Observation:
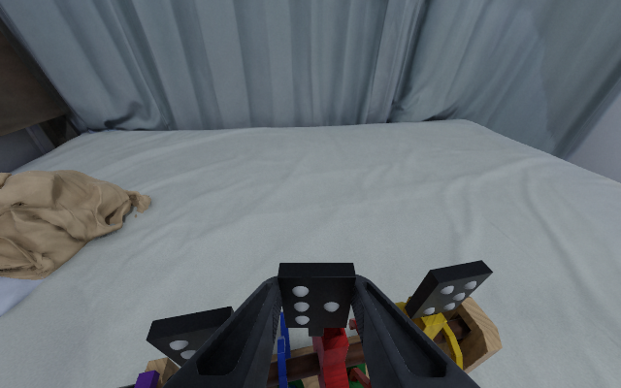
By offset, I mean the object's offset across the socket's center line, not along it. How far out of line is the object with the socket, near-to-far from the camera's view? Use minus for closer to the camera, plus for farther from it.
-5 mm
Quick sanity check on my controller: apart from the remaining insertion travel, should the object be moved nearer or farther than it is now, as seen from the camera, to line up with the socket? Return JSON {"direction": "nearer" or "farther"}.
{"direction": "farther"}
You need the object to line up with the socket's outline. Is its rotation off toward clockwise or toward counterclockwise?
It's off toward clockwise.
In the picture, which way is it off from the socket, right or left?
left
